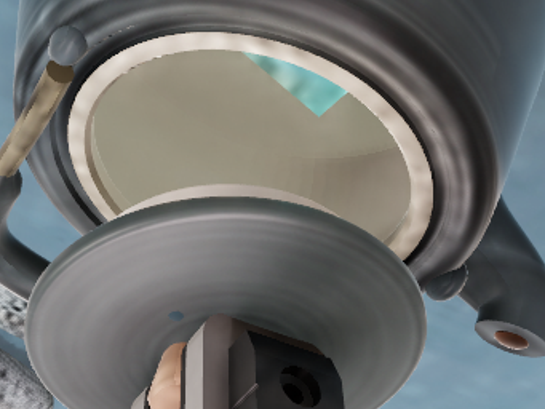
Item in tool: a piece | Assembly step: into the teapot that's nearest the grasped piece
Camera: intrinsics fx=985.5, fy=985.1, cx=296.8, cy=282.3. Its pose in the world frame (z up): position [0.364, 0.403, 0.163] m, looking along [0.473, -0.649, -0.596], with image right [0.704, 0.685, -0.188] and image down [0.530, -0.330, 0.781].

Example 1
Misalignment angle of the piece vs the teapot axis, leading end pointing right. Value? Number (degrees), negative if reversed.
-13
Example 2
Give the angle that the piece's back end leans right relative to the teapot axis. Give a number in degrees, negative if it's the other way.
13
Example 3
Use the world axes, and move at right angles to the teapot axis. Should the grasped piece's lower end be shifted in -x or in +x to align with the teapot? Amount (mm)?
-x, 7.4 mm
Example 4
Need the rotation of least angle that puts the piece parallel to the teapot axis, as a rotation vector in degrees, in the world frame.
[12, -8, 0]
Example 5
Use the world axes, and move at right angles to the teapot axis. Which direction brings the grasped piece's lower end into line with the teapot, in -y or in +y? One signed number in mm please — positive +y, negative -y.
8.8
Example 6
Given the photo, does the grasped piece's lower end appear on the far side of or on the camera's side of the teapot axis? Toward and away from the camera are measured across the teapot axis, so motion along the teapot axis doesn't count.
Far side
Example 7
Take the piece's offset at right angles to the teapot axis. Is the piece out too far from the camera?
Yes
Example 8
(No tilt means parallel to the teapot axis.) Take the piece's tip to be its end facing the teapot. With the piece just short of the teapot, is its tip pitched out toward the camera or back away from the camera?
Back away from the camera
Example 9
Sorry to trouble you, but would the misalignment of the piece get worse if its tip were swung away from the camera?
Yes
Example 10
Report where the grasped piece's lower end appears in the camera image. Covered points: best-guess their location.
(228, 289)
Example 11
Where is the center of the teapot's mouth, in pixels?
(247, 184)
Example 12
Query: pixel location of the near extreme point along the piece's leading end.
(256, 183)
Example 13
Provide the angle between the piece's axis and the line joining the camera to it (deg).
50 degrees
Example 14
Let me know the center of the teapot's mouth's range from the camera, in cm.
15.9 cm
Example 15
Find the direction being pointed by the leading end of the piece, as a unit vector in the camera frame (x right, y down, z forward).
[-0.06, -0.76, 0.65]
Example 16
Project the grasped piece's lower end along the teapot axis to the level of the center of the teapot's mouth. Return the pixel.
(245, 230)
